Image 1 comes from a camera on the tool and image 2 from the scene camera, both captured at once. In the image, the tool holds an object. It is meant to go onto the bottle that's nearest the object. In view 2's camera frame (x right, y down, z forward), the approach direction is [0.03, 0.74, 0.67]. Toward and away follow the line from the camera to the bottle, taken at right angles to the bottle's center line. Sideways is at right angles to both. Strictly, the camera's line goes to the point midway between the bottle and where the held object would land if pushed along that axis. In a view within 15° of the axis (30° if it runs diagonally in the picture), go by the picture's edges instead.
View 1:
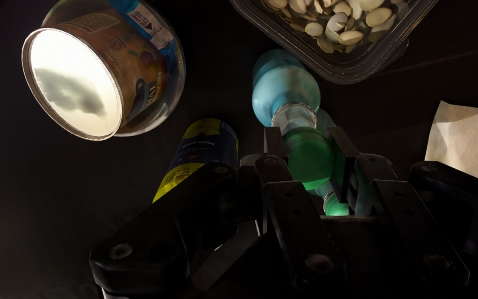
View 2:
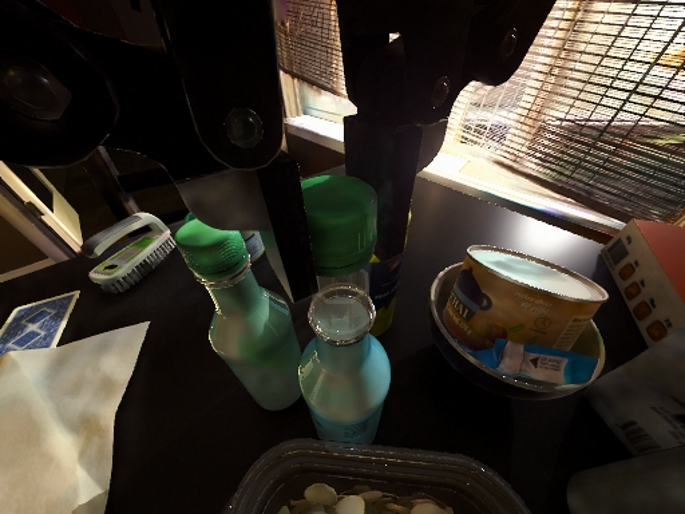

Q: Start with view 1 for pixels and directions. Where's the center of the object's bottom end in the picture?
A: [301, 149]

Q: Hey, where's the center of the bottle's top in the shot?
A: [298, 135]

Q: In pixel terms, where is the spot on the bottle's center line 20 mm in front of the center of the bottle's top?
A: [303, 151]

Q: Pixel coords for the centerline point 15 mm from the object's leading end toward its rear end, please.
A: [307, 163]

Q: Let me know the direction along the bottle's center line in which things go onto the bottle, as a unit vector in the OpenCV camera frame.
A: [0.03, -0.41, 0.91]

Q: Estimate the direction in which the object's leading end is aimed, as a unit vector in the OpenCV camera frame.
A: [0.01, -0.41, 0.91]

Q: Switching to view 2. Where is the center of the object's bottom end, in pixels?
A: [334, 248]

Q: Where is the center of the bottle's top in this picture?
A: [340, 281]

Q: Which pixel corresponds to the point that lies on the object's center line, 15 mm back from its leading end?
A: [330, 206]

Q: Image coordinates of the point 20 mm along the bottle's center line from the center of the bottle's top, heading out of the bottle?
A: [337, 233]

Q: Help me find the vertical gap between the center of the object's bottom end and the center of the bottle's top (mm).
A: 13 mm

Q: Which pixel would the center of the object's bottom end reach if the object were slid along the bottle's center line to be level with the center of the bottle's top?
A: [336, 277]

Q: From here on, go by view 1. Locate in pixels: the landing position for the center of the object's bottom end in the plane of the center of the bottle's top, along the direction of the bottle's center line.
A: [298, 139]

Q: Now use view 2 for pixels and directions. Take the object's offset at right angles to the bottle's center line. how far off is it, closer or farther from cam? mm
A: farther, 2 mm

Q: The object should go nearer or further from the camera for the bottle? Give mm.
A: Nearer, 2 mm.

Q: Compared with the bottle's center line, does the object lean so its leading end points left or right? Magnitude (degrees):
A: Right, 0.9°

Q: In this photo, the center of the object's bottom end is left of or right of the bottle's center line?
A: Left

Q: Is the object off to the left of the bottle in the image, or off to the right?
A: It's off to the left.
